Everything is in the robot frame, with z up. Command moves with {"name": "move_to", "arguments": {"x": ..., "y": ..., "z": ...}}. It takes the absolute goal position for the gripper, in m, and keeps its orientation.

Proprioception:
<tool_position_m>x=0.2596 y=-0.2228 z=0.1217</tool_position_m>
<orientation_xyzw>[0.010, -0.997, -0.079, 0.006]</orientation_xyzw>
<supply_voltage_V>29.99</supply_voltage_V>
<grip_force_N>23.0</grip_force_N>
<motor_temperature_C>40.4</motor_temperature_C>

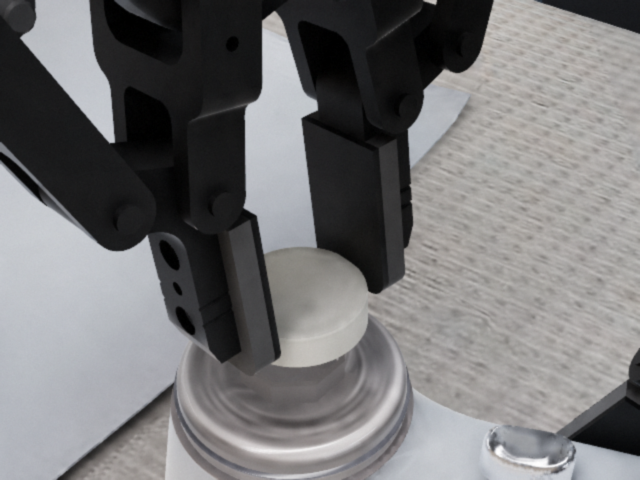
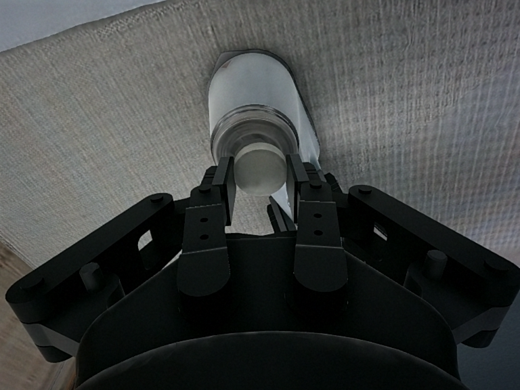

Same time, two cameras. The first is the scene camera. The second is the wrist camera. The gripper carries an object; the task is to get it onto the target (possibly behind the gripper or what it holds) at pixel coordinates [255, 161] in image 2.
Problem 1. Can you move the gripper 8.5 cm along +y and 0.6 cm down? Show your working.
Now at x=0.2596 y=-0.2228 z=0.1217
Move by x=0.0000 y=0.0850 z=-0.0060
x: 0.2596 + 0.0000 = 0.2596
y: -0.2228 + 0.0850 = -0.1378
z: 0.1217 - 0.0060 = 0.1157
Answer: {"name": "move_to", "arguments": {"x": 0.2596, "y": -0.1378, "z": 0.1157}}

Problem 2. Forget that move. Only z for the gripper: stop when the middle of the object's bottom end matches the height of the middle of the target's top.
{"name": "move_to", "arguments": {"x": 0.2596, "y": -0.2228, "z": 0.1145}}
